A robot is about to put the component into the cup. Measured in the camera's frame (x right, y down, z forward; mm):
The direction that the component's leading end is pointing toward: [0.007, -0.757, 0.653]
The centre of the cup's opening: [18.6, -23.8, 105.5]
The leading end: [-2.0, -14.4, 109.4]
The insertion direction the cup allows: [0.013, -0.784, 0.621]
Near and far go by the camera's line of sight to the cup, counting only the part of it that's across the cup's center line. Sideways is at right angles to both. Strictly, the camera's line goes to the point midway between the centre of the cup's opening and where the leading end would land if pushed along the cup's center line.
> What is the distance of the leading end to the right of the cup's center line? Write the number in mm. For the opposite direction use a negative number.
-21
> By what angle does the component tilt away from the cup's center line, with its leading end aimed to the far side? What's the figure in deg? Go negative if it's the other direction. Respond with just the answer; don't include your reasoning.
2.4
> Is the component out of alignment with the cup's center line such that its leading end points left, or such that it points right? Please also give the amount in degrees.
0.6 deg left
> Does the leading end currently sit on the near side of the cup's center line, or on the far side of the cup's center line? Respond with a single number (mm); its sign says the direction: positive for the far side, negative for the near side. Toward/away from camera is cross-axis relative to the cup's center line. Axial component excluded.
7
